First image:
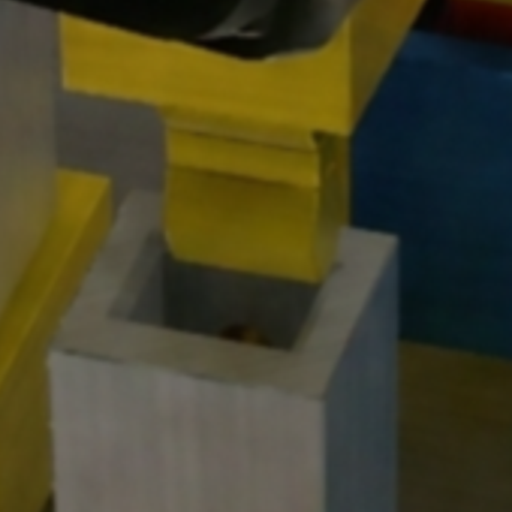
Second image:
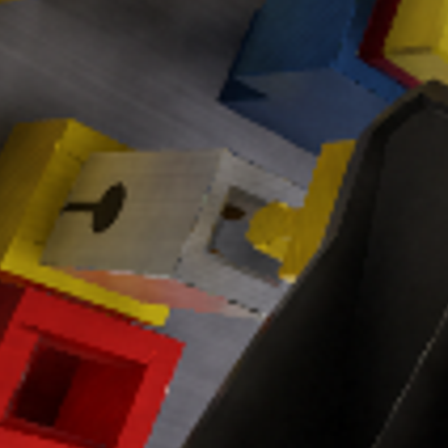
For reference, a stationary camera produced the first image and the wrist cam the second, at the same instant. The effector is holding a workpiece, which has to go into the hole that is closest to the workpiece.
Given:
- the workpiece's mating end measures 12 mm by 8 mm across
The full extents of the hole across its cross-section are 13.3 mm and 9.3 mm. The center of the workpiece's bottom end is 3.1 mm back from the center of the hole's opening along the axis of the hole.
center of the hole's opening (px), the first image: (225, 290)
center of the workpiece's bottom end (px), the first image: (255, 258)
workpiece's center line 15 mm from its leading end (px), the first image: (249, 94)
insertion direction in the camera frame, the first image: [-0.04, 0.76, 0.65]
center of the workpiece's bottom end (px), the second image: (279, 239)
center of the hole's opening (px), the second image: (255, 237)
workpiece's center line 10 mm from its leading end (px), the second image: (317, 237)
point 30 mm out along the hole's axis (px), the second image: (378, 244)
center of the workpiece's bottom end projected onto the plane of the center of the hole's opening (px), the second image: (267, 238)
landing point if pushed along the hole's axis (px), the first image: (255, 290)
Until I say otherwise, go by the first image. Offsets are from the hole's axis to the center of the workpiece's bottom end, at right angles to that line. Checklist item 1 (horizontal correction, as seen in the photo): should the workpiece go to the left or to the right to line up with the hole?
Left
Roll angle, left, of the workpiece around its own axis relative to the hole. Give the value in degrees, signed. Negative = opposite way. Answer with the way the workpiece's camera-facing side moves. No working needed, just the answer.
0.9
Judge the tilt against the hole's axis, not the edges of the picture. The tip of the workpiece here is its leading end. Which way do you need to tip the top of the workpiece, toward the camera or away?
toward
